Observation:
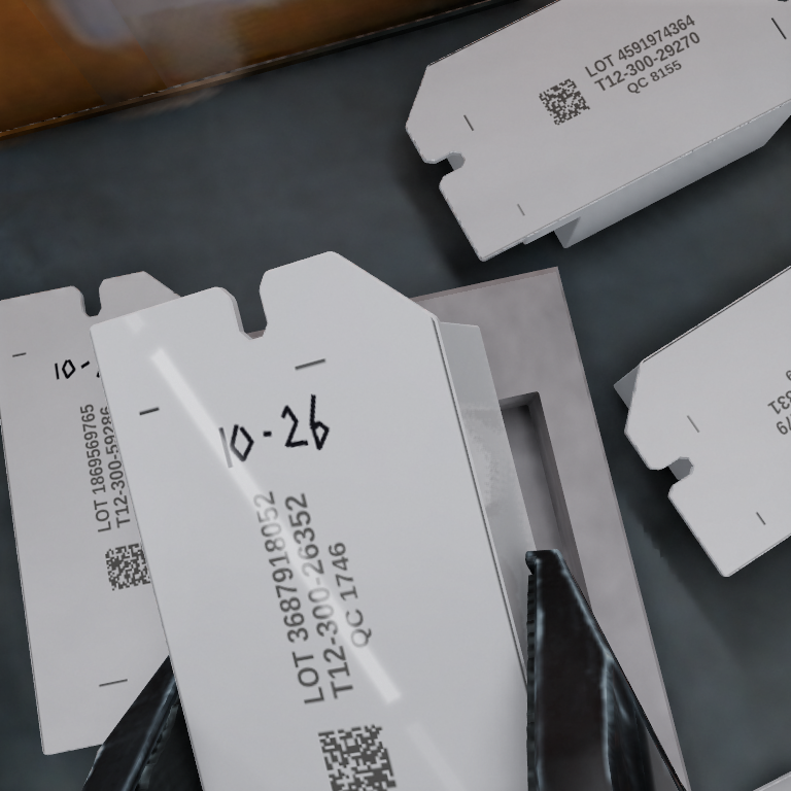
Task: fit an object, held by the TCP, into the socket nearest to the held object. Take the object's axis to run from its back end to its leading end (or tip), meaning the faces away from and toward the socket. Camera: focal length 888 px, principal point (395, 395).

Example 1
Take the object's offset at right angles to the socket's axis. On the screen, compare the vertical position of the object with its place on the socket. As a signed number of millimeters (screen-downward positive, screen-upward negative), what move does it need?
+5 mm
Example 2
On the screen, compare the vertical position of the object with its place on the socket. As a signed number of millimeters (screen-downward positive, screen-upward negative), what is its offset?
-5 mm
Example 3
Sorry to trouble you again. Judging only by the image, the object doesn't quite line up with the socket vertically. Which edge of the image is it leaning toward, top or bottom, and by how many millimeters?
Top, 5 mm
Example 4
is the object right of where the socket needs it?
no
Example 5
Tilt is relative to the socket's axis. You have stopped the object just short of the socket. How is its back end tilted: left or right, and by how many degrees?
Left, 14°
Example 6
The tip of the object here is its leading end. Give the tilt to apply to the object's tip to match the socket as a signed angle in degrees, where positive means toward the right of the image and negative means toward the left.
-14°
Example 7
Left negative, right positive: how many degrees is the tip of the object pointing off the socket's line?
14°
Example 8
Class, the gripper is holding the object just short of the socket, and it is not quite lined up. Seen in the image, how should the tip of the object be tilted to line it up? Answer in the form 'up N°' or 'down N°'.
down 12°
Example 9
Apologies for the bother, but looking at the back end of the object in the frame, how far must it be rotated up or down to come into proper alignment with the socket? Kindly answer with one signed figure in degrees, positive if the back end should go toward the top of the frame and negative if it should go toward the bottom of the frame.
+12°
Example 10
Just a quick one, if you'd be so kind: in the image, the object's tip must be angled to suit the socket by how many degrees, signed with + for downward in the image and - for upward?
+12°
